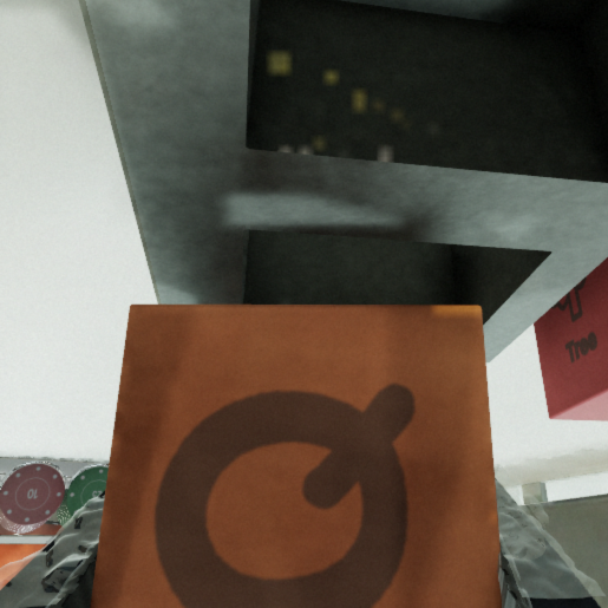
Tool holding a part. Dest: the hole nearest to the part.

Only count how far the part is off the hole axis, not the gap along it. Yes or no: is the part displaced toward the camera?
Yes

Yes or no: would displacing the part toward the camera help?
No

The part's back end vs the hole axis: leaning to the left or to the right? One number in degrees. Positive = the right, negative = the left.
0

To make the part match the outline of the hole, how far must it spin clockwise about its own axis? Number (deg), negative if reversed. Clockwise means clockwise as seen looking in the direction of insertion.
9

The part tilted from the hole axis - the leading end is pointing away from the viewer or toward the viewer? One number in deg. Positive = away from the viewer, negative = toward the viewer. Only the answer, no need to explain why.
-8

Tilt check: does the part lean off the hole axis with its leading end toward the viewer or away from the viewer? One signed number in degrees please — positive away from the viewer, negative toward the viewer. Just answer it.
-8
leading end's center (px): (315, 338)
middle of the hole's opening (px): (375, 301)
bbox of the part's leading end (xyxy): [128, 301, 481, 363]
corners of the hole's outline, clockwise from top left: (243, 229), (552, 251), (461, 348), (240, 339)
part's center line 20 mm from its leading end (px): (313, 457)
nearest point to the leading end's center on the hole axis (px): (376, 351)
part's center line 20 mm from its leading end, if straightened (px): (312, 455)
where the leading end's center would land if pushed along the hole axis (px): (316, 286)
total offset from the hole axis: 13.5 mm
